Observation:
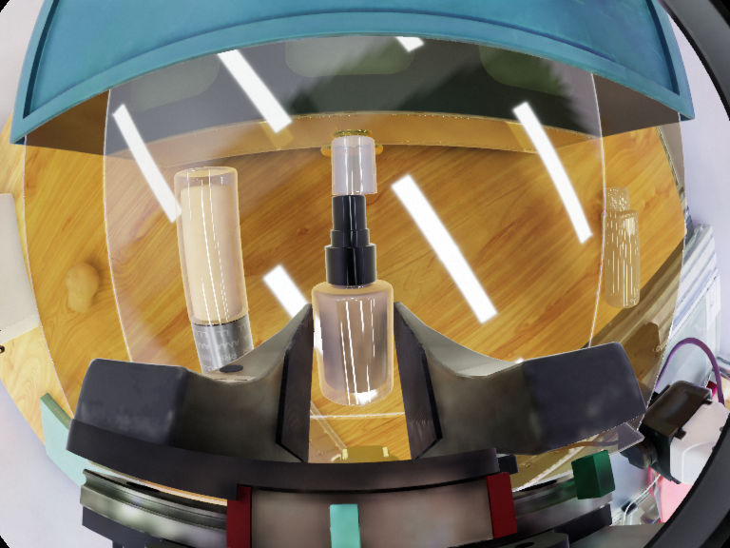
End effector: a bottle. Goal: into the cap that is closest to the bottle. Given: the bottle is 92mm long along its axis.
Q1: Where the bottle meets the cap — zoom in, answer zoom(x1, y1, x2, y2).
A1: zoom(290, 180, 430, 320)
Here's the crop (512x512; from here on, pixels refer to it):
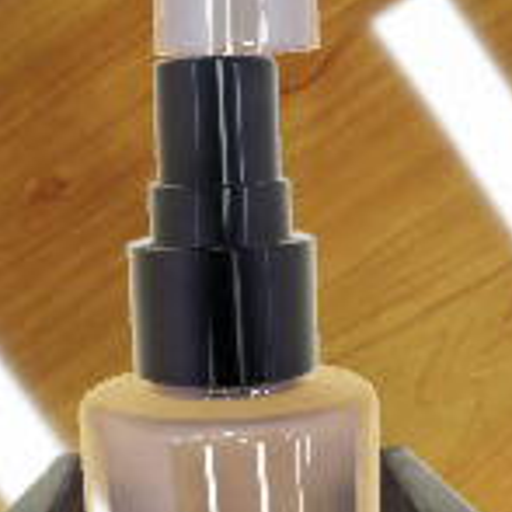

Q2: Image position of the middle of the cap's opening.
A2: (237, 50)

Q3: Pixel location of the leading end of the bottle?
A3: (214, 58)

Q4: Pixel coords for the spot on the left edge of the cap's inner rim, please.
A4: (162, 53)

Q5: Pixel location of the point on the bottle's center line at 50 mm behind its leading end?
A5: (230, 466)

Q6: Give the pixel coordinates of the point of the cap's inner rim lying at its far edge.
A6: (236, 54)

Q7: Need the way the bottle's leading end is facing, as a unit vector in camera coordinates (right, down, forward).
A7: [-0.03, -0.98, -0.18]

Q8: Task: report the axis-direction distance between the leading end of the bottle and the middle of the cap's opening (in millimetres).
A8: 1 mm

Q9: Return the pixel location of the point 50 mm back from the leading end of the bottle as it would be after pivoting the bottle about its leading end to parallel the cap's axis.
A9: (231, 464)

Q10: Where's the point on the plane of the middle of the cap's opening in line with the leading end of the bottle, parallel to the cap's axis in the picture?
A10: (214, 51)

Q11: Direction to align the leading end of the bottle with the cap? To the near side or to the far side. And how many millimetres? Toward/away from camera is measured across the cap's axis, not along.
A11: Unclear from this view: somewhere between 13 mm to the near side and 16 mm to the far side. A closer look or another angle would help.
